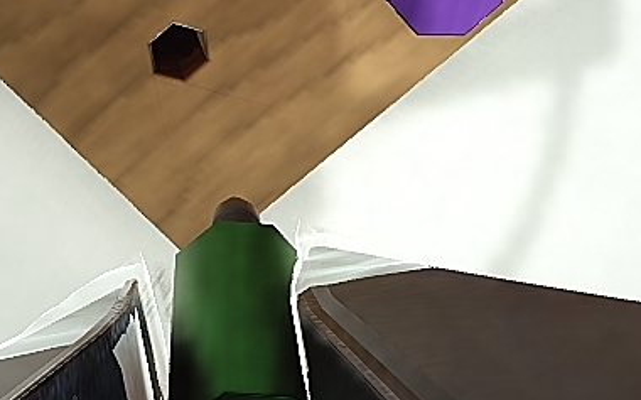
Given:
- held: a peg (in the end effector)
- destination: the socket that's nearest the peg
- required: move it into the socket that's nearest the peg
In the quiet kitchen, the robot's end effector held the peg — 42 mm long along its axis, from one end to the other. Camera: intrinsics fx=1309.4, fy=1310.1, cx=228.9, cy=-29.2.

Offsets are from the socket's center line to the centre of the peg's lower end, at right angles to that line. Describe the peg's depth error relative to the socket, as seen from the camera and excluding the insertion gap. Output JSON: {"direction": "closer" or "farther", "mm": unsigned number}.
{"direction": "farther", "mm": 7}
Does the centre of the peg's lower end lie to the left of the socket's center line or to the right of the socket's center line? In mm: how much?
0 mm
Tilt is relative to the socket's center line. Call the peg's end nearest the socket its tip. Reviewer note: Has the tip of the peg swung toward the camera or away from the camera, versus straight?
The tip has swung 8° away from the camera.
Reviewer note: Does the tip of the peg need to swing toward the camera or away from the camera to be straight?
The tip needs to swing 8° toward the camera.
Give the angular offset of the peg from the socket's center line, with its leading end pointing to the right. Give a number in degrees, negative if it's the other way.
6
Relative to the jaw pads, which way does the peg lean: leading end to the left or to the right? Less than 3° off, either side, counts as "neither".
neither
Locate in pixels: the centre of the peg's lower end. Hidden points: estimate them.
[234, 204]
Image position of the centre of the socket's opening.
[179, 53]
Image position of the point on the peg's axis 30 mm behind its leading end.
[245, 371]
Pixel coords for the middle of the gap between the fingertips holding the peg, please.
[236, 290]
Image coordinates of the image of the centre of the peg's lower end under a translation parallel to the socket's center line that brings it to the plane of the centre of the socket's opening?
[200, 107]
